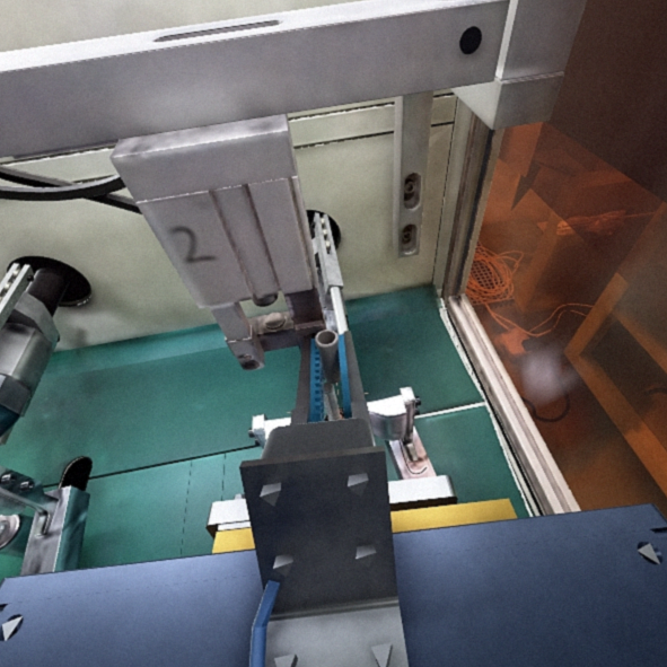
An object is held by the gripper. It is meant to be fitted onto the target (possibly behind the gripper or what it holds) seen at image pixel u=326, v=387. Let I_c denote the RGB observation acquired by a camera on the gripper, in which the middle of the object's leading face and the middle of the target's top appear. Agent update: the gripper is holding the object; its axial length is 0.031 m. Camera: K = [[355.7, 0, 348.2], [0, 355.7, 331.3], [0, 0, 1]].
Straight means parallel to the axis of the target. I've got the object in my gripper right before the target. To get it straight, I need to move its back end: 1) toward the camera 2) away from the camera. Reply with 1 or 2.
1
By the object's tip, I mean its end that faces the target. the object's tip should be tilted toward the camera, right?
no
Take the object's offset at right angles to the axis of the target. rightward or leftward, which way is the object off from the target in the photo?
rightward
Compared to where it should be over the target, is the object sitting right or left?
right
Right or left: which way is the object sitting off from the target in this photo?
right
